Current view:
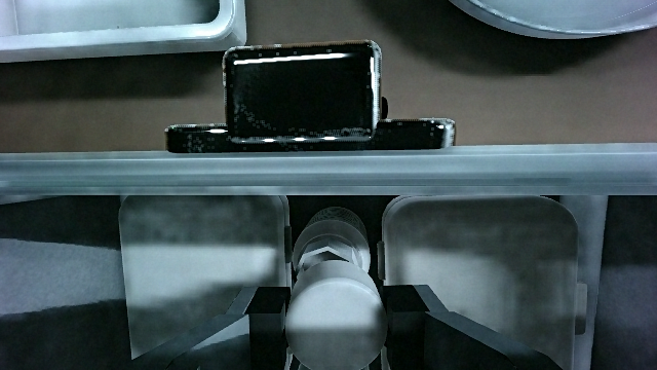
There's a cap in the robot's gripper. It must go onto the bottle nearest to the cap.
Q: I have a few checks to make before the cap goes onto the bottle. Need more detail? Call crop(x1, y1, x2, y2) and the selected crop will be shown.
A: crop(280, 210, 440, 370)
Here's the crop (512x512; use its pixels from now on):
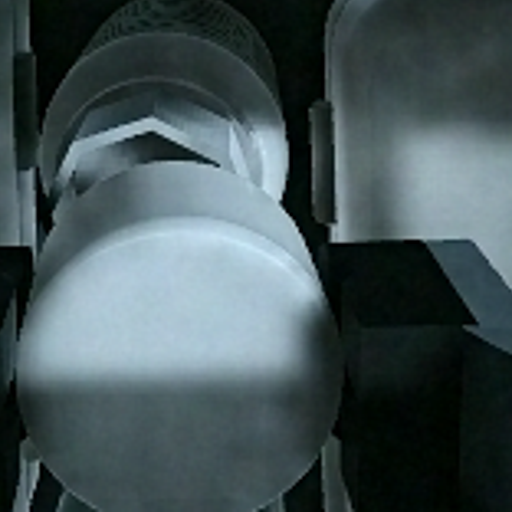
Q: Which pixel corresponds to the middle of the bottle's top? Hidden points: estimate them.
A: (147, 224)
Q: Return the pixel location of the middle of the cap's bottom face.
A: (174, 295)
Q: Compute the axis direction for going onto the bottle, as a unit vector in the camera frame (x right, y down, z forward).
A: [0.09, -0.10, 0.99]
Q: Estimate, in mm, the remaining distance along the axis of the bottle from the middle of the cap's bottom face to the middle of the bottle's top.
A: 5 mm
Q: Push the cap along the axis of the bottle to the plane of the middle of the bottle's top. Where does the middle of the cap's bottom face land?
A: (177, 272)
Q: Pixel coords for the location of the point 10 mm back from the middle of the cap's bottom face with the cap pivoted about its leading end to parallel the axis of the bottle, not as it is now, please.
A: (166, 353)
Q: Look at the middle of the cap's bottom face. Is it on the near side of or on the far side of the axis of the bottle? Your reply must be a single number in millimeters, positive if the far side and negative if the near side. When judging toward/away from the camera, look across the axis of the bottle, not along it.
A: +5
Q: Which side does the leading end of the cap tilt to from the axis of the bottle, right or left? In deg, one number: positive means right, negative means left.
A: -6
